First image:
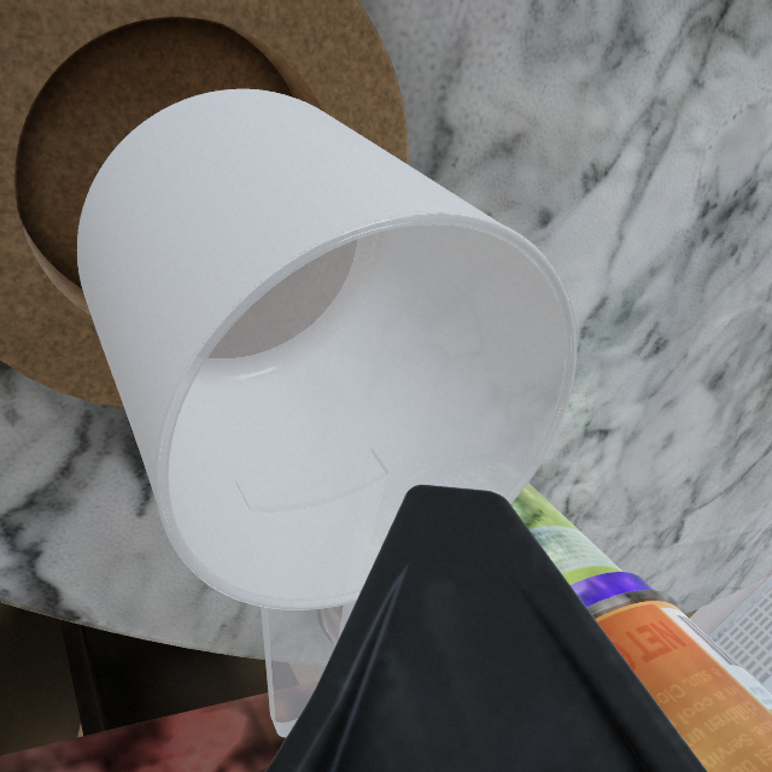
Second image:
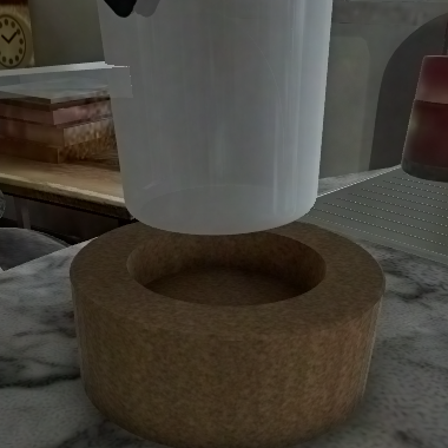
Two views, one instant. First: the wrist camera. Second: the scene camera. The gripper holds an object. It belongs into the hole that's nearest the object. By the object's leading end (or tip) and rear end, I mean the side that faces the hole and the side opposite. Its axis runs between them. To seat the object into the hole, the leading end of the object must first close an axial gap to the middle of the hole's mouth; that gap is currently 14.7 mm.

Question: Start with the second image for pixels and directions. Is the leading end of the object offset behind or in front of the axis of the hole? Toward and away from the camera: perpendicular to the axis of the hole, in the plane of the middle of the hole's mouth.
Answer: In front
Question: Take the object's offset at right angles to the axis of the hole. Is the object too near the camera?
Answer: Yes
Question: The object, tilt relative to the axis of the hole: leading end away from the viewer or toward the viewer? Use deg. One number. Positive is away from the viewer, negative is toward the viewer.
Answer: -0.8
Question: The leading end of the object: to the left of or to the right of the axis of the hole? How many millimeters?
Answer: Left, 2.0 mm
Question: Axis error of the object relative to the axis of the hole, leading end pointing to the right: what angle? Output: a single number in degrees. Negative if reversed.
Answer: 3.1
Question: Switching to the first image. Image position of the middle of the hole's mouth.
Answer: (195,196)
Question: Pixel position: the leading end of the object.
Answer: (239,245)
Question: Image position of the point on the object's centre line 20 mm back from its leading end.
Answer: (288,309)
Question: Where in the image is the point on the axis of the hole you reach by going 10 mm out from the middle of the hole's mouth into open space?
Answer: (214,217)
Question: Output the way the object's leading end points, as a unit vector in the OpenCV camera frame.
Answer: [-0.45, -0.54, 0.71]
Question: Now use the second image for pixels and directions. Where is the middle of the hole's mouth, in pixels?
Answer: (226,261)
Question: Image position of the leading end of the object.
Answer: (220,207)
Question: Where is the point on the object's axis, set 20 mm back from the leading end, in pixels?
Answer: (218,116)
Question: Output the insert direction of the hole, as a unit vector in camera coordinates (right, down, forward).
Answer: [-0.02, 0.84, 0.55]
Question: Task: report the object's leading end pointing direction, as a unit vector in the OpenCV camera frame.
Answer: [0.04, 0.84, 0.54]
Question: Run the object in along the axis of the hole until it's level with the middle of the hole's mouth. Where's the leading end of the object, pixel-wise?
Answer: (218,265)
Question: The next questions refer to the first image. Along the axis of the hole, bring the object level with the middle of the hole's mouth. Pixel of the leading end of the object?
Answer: (208,213)
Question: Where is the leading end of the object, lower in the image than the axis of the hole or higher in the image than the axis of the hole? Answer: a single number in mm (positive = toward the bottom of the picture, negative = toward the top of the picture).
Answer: 3.1
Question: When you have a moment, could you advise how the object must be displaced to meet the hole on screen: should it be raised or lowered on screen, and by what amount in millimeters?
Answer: Raised, 3.1 mm
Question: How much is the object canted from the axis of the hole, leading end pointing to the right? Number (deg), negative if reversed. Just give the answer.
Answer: 2.0
